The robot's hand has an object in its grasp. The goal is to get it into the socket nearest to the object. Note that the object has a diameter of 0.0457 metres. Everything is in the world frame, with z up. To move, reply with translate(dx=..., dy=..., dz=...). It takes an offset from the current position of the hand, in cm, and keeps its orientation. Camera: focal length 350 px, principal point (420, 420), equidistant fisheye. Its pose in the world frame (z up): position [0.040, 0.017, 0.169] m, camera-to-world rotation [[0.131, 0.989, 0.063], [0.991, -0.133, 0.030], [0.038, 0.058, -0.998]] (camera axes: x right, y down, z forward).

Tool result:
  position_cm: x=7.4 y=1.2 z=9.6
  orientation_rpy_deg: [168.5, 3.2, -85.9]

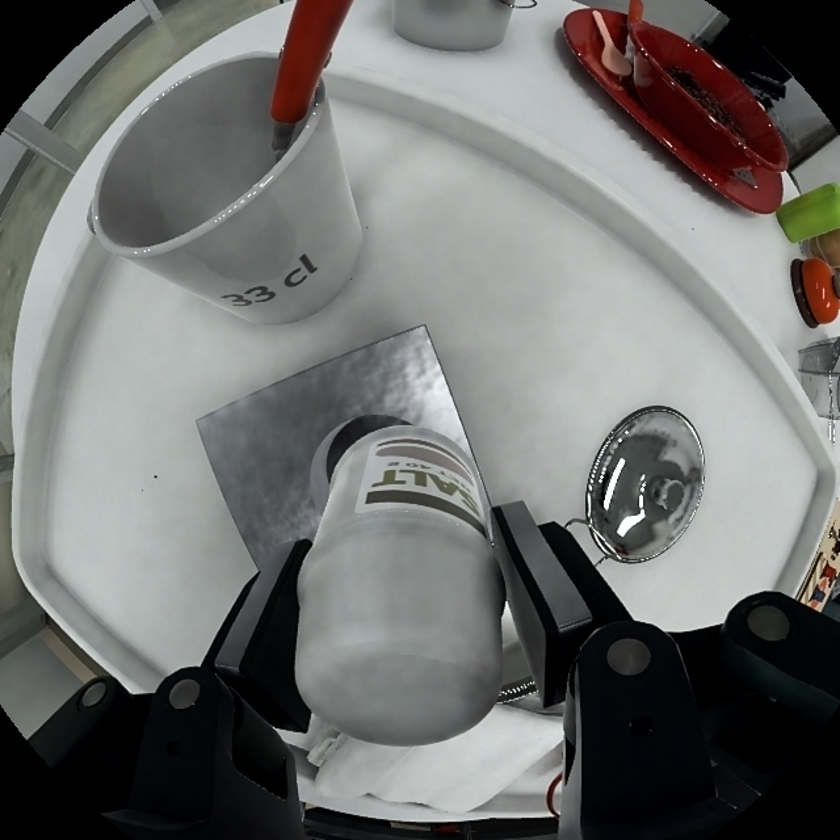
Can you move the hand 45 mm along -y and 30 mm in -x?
translate(dx=-3.0, dy=-4.5, dz=0.0)
